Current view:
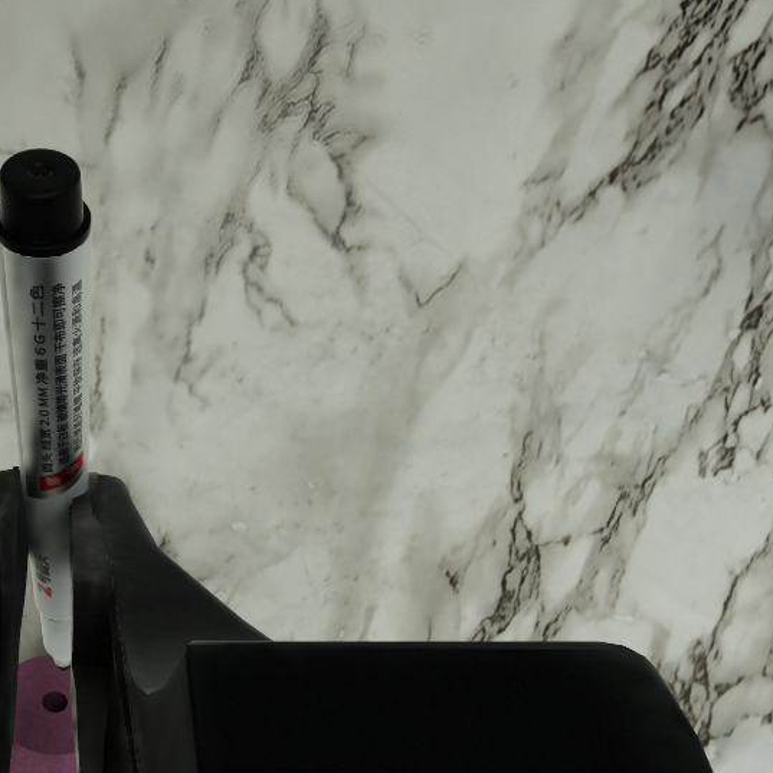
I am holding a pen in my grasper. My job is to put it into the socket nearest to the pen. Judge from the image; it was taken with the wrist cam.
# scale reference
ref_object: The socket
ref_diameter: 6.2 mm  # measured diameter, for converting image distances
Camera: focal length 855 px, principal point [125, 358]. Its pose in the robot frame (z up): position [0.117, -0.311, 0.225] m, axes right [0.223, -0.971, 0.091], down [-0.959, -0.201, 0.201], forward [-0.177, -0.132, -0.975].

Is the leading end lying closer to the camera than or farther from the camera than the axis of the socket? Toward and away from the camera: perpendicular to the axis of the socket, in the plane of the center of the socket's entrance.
Closer

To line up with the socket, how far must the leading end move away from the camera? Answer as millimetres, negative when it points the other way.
6

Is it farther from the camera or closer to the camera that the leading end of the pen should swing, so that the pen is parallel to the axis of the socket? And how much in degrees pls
20° closer

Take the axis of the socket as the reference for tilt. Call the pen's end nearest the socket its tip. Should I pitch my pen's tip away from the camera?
No.

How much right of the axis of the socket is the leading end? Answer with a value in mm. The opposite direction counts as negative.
1

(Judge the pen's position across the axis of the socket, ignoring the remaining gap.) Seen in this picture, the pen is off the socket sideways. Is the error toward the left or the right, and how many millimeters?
Toward the right, 1 mm

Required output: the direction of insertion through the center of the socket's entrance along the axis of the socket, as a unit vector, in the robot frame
[-0.95, -0.12, -0.29]

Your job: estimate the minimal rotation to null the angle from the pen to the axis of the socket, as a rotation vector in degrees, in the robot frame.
[-1, 20, -5]

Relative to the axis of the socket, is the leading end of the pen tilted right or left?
Right

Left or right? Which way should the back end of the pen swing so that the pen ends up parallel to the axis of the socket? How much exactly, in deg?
4° right

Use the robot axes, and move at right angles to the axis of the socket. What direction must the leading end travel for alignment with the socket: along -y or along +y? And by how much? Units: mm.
1 mm +y

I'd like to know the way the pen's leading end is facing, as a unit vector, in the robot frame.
[-0.78, -0.20, -0.60]

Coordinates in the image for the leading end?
[64, 669]

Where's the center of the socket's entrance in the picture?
[54, 701]

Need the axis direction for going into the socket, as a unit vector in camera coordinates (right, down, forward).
[-0.12, 0.88, 0.47]

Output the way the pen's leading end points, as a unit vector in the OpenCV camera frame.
[-0.03, 0.66, 0.75]

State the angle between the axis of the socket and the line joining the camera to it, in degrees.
40

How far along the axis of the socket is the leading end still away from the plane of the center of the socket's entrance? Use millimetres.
18 mm

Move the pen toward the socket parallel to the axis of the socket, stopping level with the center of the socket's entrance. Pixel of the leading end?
[57, 724]

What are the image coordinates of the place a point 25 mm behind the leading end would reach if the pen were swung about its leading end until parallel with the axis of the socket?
[74, 587]
